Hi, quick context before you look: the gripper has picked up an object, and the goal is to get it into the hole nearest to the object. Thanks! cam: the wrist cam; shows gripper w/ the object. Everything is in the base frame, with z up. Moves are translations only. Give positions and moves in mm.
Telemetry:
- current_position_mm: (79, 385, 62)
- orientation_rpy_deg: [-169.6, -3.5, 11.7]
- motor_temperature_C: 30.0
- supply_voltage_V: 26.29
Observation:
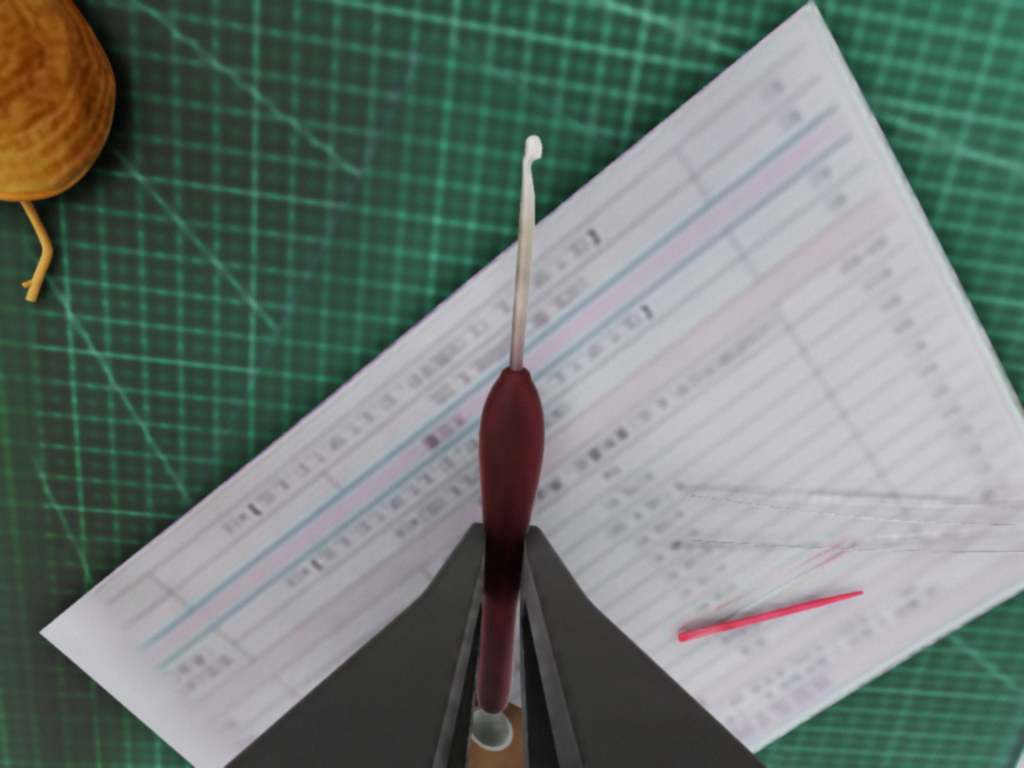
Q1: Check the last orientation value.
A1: [-169.6, -3.5, 11.7]
